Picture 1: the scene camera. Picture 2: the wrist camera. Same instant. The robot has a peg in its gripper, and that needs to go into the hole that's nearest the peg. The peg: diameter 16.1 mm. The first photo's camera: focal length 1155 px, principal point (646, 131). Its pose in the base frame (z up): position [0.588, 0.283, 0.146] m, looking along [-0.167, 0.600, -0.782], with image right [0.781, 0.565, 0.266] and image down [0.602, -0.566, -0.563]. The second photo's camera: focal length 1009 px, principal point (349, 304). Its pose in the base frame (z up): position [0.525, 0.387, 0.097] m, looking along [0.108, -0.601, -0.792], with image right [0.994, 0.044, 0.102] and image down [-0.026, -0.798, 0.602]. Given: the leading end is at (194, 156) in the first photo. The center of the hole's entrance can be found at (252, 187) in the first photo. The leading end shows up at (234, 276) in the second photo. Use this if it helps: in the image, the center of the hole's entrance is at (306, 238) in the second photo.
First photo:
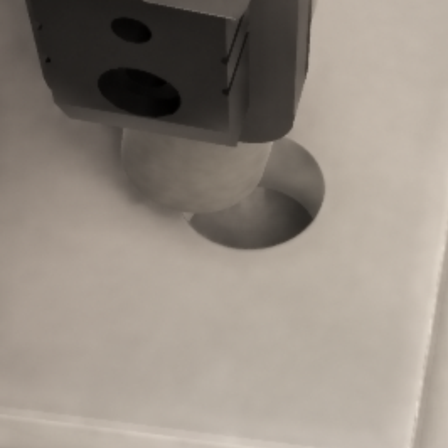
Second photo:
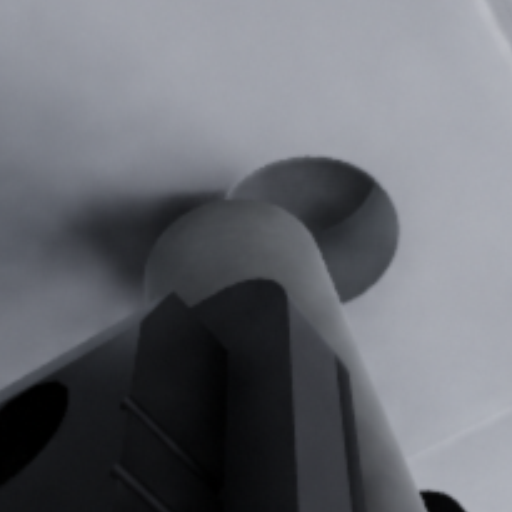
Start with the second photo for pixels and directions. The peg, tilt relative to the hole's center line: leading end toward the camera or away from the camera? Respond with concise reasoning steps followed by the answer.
If it were straight, the peg would be seen about 35° from end-on
It's seen about 31° from end-on
Its rear end leans 35 - 31 = 4° toward the camera, so its leading end points away from the camera
Answer: Away

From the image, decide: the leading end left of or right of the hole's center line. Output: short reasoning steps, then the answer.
Leading end at (234, 276), hole at (306, 238)
Gap along the axis ≈ 2.1 mm
Pushed straight in, it lands at (233, 263)
Its miss has a component of 74.5 px left
Scale that way ≈ 10.87 px/mm
Offset = 74.5 / 10.87 = 6.9 mm
Answer: Left

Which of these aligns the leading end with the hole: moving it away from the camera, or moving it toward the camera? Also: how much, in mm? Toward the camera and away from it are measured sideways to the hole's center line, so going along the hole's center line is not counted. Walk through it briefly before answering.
The second photo: leading end at (234, 276), hole at (306, 238)
The first photo: leading end at (194, 156), hole at (252, 187)
Let g be the gap along the axis, d the offset away from the second photo's camera, and s the offset to the right in the second photo
s ≈ -6.9 mm
In the second photo it looks 2.6 mm out along the axis: 0.55 g + 0.83 d + 0.06 s = 2.6
In the first photo it looks 3.8 mm out along the axis: 0.53 g - 0.62 d - 0.59 s = 3.8
Solving: g = 2.1 mm, d = 2.2 mm
Answer: Toward, 2.2 mm

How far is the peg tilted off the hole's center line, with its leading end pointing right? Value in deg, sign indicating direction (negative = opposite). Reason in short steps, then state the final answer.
Leading end at (234, 276)
10 mm back along its center line: (249, 336)
If it were straight, that would be at (235, 346)
The difference has a component of 14.7 px right
At about 12.12 px/mm, that's 14.7 / 12.12 = 1.2 mm
Its rear end leans asin(1.2 / 10) = 7° that way, so its leading end points left
Answer: -7
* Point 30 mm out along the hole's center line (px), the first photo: (251, 30)
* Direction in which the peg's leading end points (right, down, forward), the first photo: [-0.41, 0.54, 0.74]
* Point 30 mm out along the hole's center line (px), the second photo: (336, 480)
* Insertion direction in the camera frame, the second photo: [-0.10, -0.60, 0.79]
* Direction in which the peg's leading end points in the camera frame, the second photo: [-0.22, -0.52, 0.83]
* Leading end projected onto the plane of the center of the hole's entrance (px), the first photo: (195, 165)

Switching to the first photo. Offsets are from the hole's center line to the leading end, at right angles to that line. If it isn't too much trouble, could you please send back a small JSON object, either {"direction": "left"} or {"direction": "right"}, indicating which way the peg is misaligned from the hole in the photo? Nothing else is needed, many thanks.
{"direction": "left"}

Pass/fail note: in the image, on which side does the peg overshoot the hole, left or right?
Left
